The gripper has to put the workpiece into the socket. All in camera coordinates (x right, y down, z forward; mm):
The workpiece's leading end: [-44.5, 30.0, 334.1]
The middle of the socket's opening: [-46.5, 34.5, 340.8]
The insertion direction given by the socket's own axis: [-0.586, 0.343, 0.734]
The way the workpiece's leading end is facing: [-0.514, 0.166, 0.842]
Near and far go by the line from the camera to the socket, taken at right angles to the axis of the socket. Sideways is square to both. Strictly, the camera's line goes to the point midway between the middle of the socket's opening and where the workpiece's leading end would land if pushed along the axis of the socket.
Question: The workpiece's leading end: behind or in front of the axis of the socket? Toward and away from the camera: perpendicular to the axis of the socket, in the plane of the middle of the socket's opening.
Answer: In front
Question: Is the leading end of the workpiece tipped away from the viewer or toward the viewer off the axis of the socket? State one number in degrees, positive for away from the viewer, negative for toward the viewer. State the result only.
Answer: 11
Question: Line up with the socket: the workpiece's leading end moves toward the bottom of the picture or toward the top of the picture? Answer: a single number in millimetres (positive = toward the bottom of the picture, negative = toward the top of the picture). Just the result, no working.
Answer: 2.8
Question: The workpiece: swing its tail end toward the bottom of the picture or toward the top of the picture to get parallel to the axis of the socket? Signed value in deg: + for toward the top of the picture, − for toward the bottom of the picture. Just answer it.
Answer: 7
